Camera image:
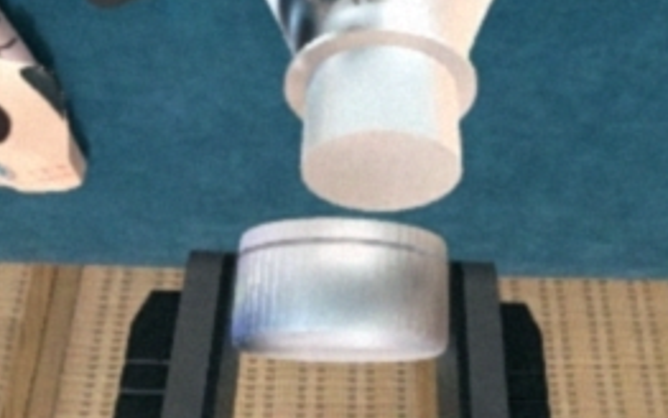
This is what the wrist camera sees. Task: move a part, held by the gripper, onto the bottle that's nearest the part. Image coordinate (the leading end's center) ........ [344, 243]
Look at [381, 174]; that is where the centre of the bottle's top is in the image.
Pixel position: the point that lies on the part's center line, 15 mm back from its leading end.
[340, 339]
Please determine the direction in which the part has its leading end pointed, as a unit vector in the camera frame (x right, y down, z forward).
[0.01, -0.95, 0.32]
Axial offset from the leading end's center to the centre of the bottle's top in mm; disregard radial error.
9 mm
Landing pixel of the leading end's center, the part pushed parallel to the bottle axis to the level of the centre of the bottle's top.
[345, 195]
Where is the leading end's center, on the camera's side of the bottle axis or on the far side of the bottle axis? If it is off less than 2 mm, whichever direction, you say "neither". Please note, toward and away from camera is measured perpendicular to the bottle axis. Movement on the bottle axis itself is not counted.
Far side
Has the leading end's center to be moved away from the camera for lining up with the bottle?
No
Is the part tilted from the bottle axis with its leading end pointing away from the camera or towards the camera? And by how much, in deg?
Towards, 13°
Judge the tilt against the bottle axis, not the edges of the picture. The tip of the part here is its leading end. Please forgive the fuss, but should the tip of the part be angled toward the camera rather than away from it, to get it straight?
No
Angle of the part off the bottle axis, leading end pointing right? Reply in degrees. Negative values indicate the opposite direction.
+2
